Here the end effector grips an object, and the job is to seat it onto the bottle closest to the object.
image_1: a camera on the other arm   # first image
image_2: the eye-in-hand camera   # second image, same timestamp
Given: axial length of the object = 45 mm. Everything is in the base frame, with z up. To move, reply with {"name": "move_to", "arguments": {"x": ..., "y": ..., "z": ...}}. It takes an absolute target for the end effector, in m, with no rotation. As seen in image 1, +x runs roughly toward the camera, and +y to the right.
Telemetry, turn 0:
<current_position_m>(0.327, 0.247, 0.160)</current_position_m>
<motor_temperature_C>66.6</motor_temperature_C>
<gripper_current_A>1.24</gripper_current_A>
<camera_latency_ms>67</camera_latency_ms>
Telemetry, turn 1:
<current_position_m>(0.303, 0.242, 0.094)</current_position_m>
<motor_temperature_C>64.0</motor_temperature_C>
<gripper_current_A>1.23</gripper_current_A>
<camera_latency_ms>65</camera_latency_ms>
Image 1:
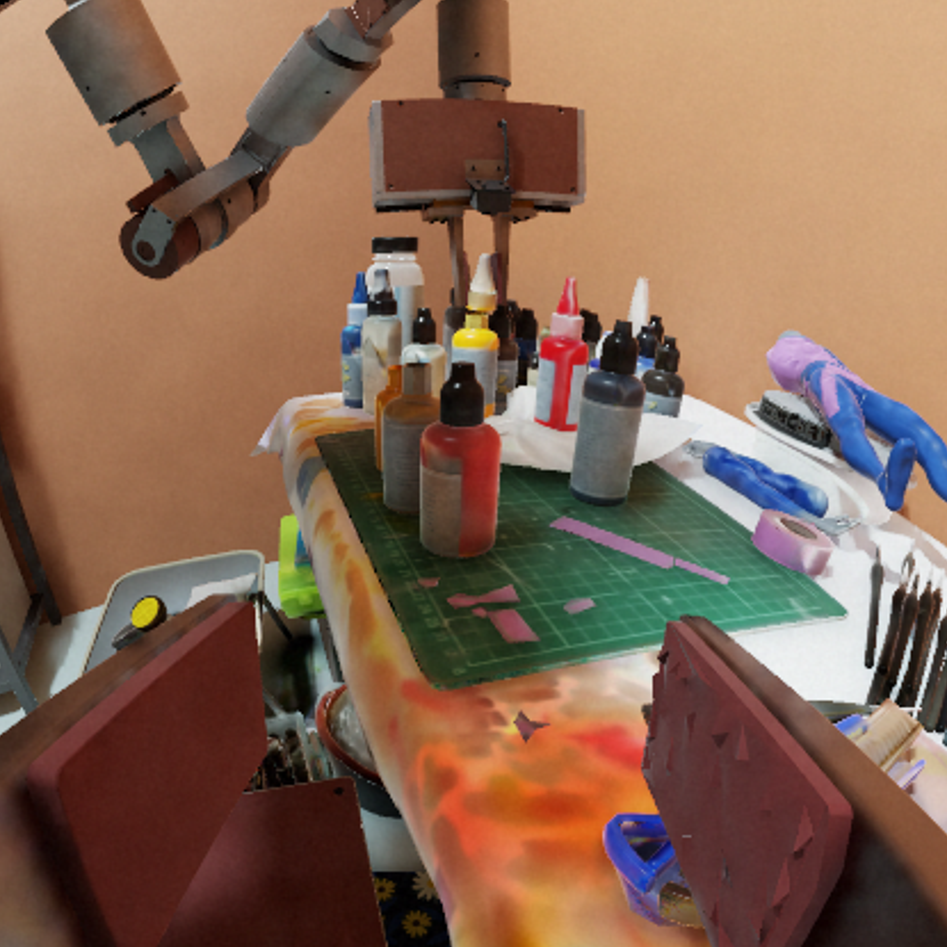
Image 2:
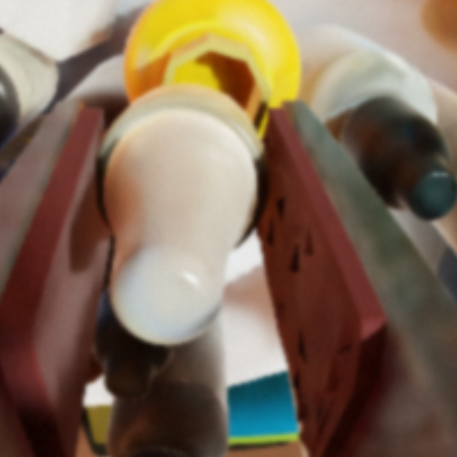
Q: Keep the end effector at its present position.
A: {"name": "move_to", "arguments": {"x": 0.303, "y": 0.242, "z": 0.094}}
